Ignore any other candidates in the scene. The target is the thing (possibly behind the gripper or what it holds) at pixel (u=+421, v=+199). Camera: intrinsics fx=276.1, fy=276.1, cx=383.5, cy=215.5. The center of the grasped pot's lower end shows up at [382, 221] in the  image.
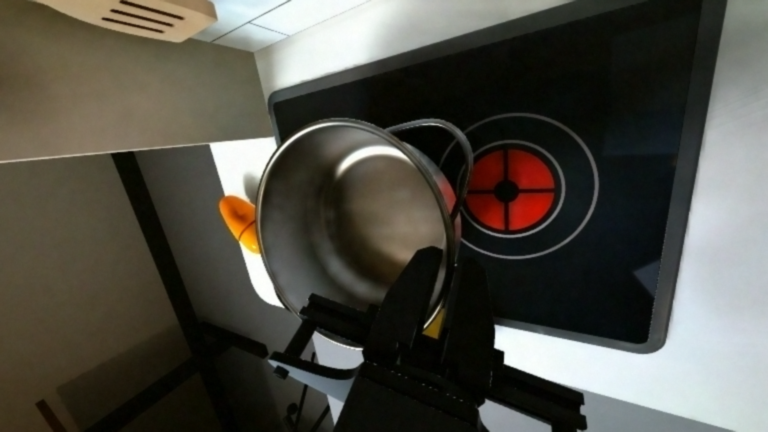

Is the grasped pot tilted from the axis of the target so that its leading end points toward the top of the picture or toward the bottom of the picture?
Down

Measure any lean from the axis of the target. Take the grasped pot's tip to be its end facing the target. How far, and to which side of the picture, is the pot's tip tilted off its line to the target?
1.6° to the left

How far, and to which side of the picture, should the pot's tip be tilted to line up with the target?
1.6° to the right

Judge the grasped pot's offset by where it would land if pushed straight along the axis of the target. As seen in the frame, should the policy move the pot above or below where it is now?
Above

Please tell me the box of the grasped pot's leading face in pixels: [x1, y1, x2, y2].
[325, 148, 454, 289]

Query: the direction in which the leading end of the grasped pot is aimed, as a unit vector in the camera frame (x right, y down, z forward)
[0.45, -0.18, 0.88]

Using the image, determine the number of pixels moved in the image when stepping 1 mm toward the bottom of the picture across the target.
1.3

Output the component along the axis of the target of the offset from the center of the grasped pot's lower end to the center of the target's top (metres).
0.028

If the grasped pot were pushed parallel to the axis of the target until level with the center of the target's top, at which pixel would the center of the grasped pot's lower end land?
[400, 209]

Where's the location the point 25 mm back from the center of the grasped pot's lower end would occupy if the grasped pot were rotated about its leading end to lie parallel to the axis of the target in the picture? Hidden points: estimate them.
[362, 235]

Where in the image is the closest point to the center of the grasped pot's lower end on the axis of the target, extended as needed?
[405, 211]
